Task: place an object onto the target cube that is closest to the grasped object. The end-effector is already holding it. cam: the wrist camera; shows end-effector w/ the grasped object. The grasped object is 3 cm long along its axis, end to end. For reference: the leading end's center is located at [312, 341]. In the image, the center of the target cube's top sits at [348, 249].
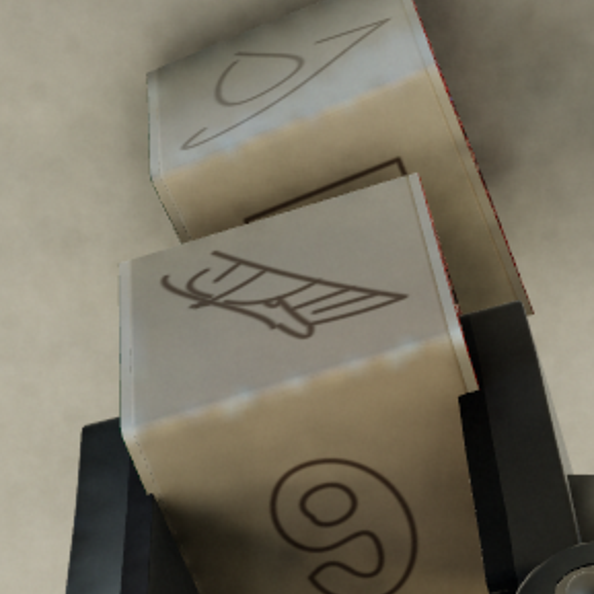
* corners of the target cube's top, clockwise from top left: [148, 177], [437, 62], [536, 318], [266, 422]
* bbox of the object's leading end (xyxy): [118, 169, 493, 498]
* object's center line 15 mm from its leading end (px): [325, 425]
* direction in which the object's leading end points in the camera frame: [-0.10, -0.54, 0.83]
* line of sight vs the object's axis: 32°
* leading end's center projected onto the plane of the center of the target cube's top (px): [308, 315]

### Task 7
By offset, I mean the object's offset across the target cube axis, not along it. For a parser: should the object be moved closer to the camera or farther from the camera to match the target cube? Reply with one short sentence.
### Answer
It should be moved closer to the camera.

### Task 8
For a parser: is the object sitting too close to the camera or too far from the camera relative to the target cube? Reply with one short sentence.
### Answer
It is too far from the camera.

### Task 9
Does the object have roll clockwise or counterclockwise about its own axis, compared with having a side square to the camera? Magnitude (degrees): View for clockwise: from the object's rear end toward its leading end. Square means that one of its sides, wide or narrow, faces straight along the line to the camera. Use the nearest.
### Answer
9° counterclockwise

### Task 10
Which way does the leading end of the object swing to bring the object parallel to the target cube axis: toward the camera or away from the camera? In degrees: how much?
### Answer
4° away

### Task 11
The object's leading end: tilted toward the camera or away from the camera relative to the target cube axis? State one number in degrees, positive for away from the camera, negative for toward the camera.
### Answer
-4

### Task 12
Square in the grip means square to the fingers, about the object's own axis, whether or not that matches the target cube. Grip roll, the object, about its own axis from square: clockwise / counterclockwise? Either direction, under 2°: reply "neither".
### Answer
neither

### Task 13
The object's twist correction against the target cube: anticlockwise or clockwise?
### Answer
The twist correction is anticlockwise.

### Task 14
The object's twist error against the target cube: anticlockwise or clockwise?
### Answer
The twist error is clockwise.
